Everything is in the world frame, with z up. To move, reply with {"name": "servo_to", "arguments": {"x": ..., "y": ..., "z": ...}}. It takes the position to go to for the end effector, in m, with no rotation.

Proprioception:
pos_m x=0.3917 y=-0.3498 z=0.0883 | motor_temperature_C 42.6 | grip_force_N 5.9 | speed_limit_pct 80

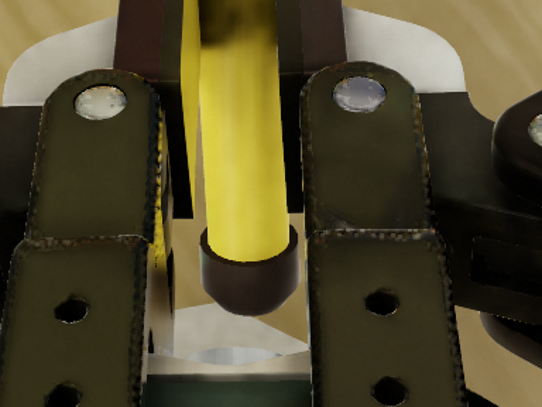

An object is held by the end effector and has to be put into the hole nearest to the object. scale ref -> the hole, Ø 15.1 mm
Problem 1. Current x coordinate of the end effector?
0.3917
